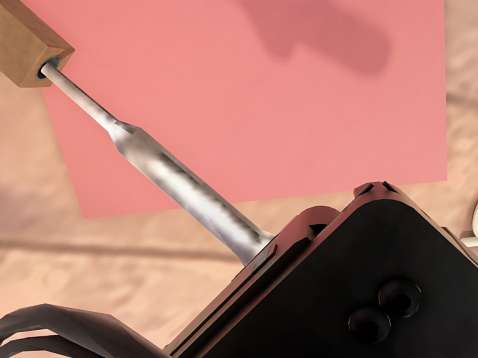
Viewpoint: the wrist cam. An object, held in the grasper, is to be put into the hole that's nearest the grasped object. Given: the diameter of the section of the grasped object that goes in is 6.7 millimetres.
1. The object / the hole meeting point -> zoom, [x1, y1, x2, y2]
[0, 20, 120, 140]
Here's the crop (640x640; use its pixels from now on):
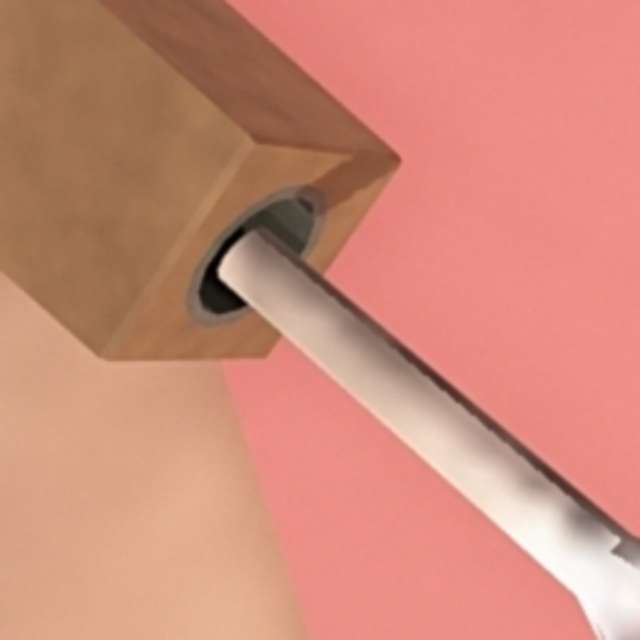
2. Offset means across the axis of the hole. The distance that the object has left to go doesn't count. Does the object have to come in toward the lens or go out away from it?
out
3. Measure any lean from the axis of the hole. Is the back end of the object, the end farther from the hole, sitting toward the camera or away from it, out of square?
Away from it
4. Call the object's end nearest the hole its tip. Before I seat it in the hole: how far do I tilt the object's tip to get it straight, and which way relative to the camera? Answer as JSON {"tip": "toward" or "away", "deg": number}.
{"tip": "away", "deg": 6}
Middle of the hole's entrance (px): (257, 256)
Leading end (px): (242, 252)
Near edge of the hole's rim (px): (231, 233)
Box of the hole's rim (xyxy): [198, 196, 314, 315]
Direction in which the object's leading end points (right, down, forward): [-0.75, -0.66, -0.11]
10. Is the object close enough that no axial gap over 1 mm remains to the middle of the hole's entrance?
Yes
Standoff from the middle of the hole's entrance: 0.4 mm
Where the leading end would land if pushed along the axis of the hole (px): (238, 248)
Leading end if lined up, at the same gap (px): (262, 260)
